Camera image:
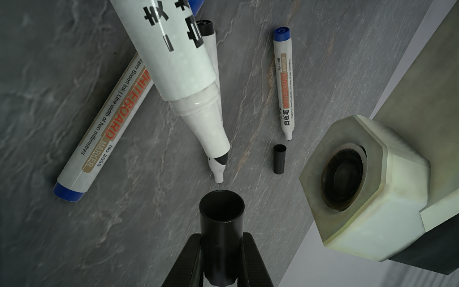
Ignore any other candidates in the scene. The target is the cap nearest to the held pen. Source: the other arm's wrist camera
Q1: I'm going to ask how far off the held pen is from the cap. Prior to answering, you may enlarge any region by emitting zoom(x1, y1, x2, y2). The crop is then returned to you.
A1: zoom(150, 70, 320, 240)
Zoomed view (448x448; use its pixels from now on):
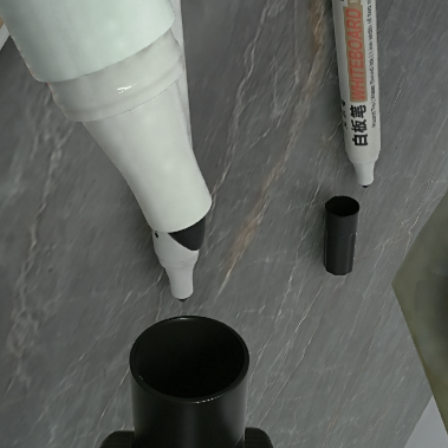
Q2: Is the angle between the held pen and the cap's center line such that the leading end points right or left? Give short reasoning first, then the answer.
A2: Leading end at (197, 248)
20 mm back along its center line: (121, 81)
If it were straight, that would be at (198, 68)
The difference has a component of 78.1 px left
At about 11.06 px/mm, that's 78.1 / 11.06 = 7.1 mm
Its rear end leans asin(7.1 / 20) = 21° that way, so its leading end points right
Answer: right
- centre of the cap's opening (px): (189, 355)
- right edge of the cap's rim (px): (242, 355)
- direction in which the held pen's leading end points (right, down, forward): [0.34, 0.80, 0.50]
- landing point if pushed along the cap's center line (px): (196, 354)
